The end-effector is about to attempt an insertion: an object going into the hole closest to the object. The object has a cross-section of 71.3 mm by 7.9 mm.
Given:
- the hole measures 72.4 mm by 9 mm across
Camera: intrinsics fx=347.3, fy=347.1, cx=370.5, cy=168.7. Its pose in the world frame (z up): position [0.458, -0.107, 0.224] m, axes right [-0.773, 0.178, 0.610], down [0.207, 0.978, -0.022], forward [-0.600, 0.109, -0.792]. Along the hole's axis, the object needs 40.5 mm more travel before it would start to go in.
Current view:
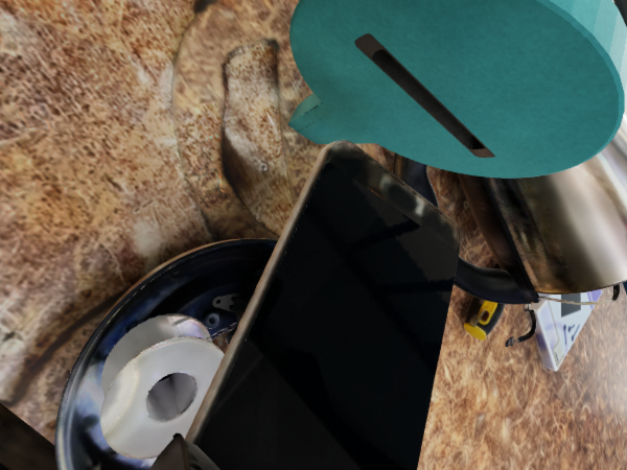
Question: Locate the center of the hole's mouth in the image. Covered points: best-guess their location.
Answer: (433, 106)
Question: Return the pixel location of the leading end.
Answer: (402, 186)
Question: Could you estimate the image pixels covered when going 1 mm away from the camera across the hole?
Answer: 1.2
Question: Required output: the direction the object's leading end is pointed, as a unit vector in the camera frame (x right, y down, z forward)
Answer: [0.31, -0.82, 0.48]
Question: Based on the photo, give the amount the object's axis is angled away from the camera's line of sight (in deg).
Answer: 62°
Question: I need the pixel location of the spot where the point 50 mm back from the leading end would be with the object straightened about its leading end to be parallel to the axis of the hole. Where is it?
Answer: (352, 317)
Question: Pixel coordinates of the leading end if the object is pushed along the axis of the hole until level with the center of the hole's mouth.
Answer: (435, 100)
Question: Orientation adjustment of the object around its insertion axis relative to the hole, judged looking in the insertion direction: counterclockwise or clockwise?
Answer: clockwise
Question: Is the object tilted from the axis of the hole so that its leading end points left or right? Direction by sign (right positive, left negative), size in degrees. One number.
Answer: -3
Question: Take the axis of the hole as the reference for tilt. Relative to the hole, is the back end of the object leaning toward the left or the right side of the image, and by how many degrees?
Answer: Toward the right side, 3 degrees
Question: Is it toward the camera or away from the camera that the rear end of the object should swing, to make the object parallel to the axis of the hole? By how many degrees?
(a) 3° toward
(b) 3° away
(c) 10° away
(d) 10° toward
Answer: c
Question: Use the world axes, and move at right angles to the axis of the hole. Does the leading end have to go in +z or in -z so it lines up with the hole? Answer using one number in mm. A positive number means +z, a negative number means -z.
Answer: -4.2
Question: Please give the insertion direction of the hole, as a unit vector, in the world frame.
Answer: [-0.65, -0.76, 0.00]
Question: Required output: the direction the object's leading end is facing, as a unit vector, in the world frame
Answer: [-0.70, -0.70, -0.18]
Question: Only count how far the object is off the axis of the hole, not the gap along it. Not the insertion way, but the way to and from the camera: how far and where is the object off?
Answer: 5.5 mm too close to the camera
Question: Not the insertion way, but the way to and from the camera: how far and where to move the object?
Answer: 5.5 mm farther from the camera
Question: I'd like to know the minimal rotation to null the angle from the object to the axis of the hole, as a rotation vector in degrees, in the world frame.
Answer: [-8, 7, 4]
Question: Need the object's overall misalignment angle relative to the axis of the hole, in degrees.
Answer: 11°
